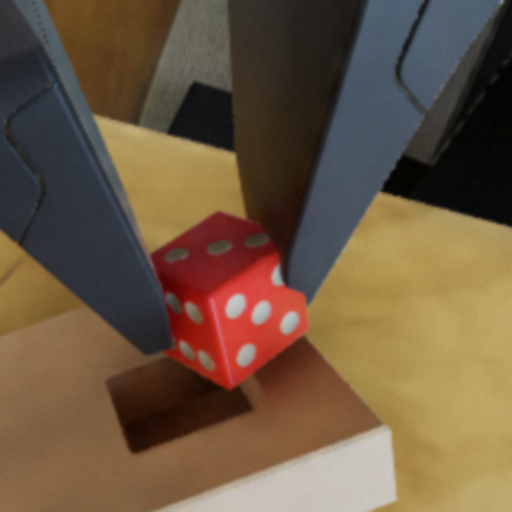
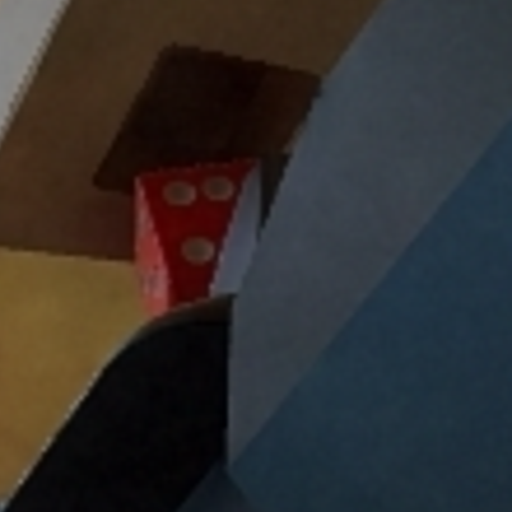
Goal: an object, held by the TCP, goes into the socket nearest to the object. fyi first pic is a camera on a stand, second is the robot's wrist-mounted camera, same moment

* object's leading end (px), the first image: [233, 341]
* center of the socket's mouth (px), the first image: [182, 390]
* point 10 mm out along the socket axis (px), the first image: [165, 328]
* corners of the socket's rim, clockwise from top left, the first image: [100, 380], [226, 334], [276, 401], [131, 455]
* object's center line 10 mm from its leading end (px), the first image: [220, 279]
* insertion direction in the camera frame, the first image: [0.26, 0.79, 0.56]
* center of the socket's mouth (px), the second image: [207, 132]
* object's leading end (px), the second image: [207, 217]
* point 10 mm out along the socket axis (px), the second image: [236, 207]
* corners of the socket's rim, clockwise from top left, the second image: [165, 42], [331, 72], [245, 212], [85, 191]
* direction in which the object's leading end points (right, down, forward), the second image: [-0.24, -0.74, 0.63]
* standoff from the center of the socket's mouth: 2 mm
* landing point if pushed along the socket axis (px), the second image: [202, 203]
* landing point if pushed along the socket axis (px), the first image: [236, 353]
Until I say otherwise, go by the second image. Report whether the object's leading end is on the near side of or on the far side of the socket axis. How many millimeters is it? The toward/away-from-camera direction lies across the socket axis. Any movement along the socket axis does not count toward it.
far side, 9 mm
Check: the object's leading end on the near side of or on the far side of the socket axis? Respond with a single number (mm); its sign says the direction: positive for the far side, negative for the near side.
9
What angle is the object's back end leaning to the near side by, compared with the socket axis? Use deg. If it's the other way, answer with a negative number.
2
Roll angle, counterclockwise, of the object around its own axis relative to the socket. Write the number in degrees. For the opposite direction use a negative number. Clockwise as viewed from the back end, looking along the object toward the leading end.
24
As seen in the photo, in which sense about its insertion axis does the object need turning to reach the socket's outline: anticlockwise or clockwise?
clockwise
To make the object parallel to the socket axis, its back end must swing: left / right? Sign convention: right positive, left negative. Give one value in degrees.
2
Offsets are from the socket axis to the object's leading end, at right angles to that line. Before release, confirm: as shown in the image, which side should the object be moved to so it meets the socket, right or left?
Right
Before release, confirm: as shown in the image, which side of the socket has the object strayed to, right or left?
Left
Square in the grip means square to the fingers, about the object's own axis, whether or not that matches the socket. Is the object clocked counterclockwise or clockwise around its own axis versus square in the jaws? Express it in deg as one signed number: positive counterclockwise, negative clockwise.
29
